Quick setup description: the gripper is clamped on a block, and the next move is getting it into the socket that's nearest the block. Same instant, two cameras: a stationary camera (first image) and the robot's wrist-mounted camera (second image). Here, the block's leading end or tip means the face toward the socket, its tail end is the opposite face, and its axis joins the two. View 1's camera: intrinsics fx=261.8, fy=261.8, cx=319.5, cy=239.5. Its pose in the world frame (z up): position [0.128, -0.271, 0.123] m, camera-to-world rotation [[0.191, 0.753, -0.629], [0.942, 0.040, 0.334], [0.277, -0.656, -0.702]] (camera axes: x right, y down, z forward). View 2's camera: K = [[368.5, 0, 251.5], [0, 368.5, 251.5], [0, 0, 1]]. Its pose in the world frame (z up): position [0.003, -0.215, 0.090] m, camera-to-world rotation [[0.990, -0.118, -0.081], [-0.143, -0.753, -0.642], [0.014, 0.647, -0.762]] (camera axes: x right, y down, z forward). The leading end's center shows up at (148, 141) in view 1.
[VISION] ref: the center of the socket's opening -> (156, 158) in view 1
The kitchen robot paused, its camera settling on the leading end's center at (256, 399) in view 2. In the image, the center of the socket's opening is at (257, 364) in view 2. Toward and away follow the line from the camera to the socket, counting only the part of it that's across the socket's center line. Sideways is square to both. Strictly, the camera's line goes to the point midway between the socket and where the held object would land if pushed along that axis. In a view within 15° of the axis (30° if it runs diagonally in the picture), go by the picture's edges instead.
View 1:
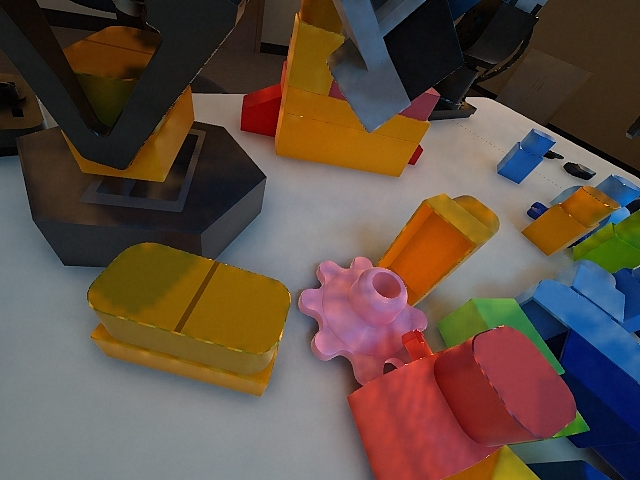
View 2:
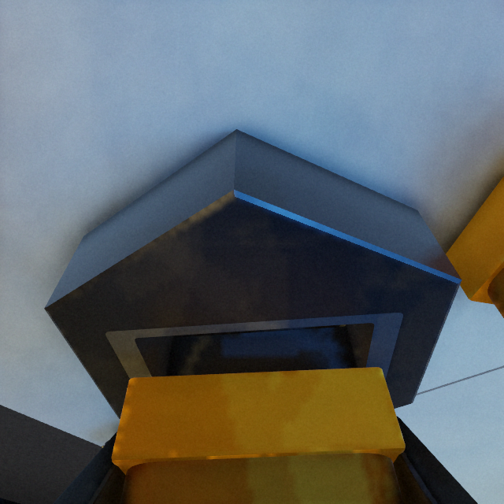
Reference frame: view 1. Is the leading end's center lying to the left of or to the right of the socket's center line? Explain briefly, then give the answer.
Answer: Leading end at (148, 141), socket at (156, 158)
Gap along the axis ≈ 9.5 mm
Pushed straight in, it lands at (151, 157)
Its miss has a component of 4.4 px to the left
Scale that way ≈ 2.2 px/mm
Offset = 4.4 / 2.2 = 2.0 mm
Final answer: left

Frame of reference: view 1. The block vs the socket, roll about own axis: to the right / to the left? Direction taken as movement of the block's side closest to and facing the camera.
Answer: left

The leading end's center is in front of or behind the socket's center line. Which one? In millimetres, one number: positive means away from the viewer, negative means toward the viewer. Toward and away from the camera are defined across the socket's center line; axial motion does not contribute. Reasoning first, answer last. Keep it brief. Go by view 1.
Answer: View 1: leading end at (148, 141), socket at (156, 158)
View 2: leading end at (256, 399), socket at (257, 364)
Let g be the gap along the axis, d the offset away from view 1's camera, and s the offset to the right in view 1
s ≈ -2.0 mm
In view 1 it looks 8.5 mm out along the axis: 0.83 g + 0.55 d = 8.5
In view 2 it looks -0.3 mm across the axis (right is positive): -0.92 d - 0.38 s = -0.3
Solving: g = 9.5 mm, d = 1.2 mm
Final answer: 1.2

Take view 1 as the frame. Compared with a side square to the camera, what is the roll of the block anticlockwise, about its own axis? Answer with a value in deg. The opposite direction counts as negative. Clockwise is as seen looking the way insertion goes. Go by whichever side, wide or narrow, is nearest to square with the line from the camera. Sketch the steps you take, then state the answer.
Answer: Across its leading end, its midline runs from (113, 135) to (181, 146)
Square to the camera, that would run from (110, 142) to (182, 139)
So it's rolled about 24° clockwise
Final answer: -24

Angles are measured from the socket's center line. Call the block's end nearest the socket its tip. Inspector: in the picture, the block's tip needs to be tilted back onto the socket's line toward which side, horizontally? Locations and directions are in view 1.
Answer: Left
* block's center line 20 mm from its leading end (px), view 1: (137, 99)
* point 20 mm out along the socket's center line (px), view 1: (149, 122)
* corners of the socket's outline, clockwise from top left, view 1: (140, 124), (198, 135), (176, 201), (94, 192)
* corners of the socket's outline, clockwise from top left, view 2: (133, 338), (375, 322), (361, 387), (162, 398)
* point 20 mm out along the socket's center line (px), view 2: (259, 435)
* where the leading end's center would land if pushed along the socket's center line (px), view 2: (256, 369)

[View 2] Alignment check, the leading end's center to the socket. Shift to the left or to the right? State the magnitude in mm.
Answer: 0.3 mm right
